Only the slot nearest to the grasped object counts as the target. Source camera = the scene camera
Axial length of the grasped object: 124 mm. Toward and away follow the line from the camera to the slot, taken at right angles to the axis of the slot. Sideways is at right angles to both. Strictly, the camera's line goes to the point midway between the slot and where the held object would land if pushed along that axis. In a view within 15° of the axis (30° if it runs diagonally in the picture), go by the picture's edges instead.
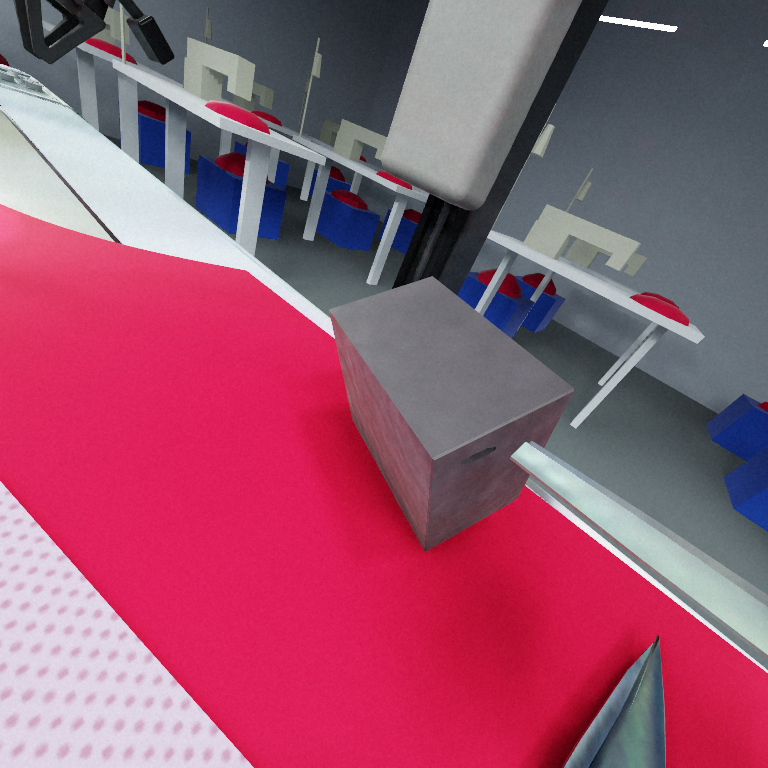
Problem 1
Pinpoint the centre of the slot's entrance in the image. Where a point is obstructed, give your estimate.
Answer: (478, 455)
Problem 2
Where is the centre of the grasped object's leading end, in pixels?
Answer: (519, 448)
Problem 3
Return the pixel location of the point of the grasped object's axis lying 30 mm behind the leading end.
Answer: (688, 568)
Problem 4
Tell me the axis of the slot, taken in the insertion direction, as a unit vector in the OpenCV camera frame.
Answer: [-0.45, -0.63, 0.63]
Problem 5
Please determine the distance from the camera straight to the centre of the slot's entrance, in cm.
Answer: 8.2 cm
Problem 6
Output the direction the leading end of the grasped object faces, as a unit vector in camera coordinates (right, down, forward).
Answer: [-0.66, -0.52, 0.54]
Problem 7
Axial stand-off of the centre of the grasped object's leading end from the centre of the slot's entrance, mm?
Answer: 6.0 mm
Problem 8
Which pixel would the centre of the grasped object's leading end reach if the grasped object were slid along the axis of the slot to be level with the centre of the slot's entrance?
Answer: (500, 427)
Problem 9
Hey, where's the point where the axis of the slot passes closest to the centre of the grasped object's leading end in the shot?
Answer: (495, 476)
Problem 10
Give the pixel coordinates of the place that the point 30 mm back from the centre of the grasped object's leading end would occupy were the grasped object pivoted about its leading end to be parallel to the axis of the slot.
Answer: (661, 601)
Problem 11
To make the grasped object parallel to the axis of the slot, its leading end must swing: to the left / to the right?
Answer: right
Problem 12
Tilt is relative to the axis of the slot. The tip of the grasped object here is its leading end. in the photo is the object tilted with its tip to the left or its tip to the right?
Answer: left
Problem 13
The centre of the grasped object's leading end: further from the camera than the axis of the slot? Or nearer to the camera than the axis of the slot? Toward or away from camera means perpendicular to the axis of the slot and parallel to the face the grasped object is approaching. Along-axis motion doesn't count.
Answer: nearer
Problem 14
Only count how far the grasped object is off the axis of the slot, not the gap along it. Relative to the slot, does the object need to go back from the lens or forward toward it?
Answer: Back from the lens, 4.8 mm.
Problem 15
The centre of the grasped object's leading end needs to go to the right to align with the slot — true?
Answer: no
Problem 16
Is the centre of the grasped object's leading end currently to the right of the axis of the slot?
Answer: yes
